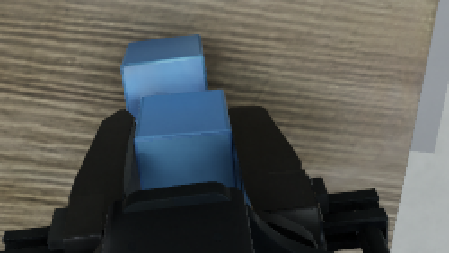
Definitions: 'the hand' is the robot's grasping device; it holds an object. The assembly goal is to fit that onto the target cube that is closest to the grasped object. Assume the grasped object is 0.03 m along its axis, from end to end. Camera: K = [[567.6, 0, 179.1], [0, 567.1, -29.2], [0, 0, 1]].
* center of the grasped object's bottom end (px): (186, 128)
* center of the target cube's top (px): (167, 100)
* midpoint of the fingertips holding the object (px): (185, 133)
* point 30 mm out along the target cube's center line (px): (165, 138)
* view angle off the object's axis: 28°
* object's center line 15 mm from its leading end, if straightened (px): (186, 148)
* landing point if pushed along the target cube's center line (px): (186, 125)
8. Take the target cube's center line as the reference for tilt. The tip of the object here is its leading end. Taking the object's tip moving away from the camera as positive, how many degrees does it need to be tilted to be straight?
4°
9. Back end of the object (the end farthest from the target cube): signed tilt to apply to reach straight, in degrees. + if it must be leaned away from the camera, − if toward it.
-4°
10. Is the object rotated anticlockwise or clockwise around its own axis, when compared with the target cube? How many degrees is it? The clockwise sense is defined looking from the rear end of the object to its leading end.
1° clockwise
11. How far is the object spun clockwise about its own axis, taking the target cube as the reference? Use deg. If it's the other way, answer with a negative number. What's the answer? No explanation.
1
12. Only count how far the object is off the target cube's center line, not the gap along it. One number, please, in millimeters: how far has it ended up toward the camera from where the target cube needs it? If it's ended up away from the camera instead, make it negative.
-9.0 mm
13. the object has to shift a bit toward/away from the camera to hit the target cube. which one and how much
toward, 9.0 mm
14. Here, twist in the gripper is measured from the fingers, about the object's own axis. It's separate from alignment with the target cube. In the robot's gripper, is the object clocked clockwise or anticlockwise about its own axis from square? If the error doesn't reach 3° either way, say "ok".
ok
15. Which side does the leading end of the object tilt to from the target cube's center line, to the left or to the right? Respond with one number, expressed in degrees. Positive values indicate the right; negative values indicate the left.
0
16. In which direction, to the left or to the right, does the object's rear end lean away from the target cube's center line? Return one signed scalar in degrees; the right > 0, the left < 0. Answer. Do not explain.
0
